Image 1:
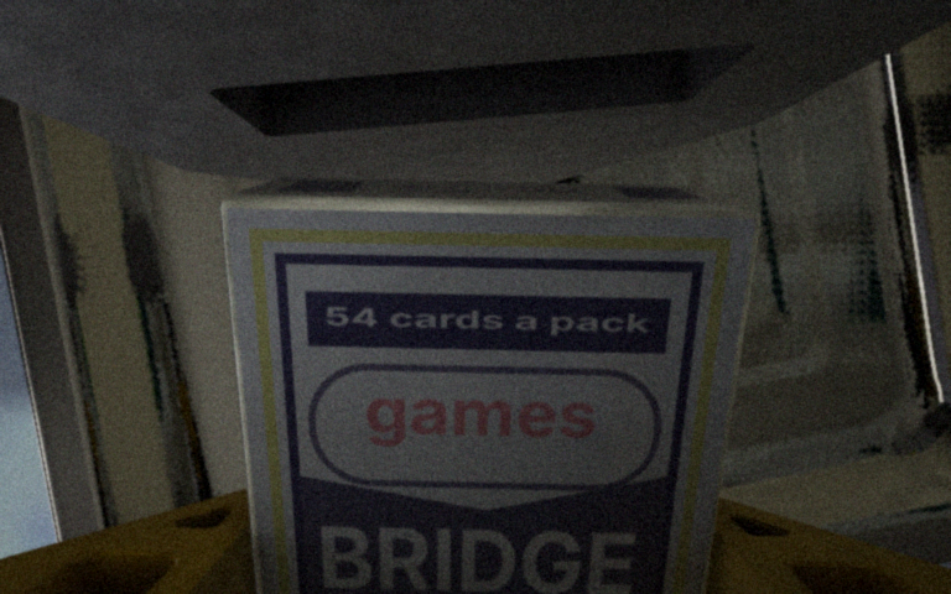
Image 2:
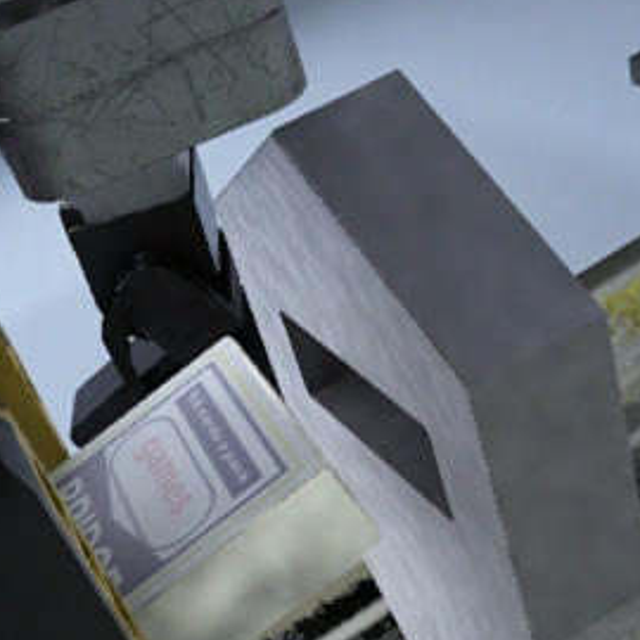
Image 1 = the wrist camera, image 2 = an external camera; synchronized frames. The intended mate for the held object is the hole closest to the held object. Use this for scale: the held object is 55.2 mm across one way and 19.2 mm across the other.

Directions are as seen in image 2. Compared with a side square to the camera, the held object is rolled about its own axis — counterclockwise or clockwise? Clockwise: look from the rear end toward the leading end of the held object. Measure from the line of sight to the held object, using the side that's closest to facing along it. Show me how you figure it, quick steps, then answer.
Across its leading end, its midline runs from [273, 390] to [329, 462]
Square to the camera, that would run from [269, 384] to [335, 469]
So it's rolled about 33° clockwise
Answer: clockwise
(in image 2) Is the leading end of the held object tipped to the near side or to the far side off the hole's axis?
near side
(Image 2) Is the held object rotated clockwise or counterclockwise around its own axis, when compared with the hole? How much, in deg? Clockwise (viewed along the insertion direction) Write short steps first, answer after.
Across its leading end, its midline runs from [273, 390] to [329, 462]
Matched to the hole, that would run from [274, 391] to [328, 461]
So it's rolled about 2° counterclockwise
Answer: counterclockwise, 2 deg
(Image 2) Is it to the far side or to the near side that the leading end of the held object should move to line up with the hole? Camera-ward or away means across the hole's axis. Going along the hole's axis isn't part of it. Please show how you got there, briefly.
Image 2: leading end at [302, 427], hole at [360, 409]
Image 1: leading end at [488, 189], hole at [481, 96]
Let g be the gap along the axis, d the offset away from image 2's camera, and s the offset downward in image 2
s ≈ -2.1 mm
In image 2 it looks 10.6 mm out along the axis: 0.96 g + 0.27 d = 10.6
In image 1 it looks -0.1 mm across the axis (right is positive): -0.85 d + 0.53 s = -0.1
Solving: g = 11.4 mm, d = -1.2 mm
Answer: far side
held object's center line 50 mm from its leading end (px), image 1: [479, 557]
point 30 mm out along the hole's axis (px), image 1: [503, 349]
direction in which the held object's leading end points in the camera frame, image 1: [0.02, -0.96, -0.28]
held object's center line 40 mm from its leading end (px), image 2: [125, 564]
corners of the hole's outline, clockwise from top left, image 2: [277, 307], [427, 428], [455, 524], [307, 393]
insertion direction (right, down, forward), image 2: [0.86, -0.47, 0.21]
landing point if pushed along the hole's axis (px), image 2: [356, 397]
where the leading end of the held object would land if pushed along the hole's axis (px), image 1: [480, 89]
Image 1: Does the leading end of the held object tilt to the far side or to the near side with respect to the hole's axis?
near side
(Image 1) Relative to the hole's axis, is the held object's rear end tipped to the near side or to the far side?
far side
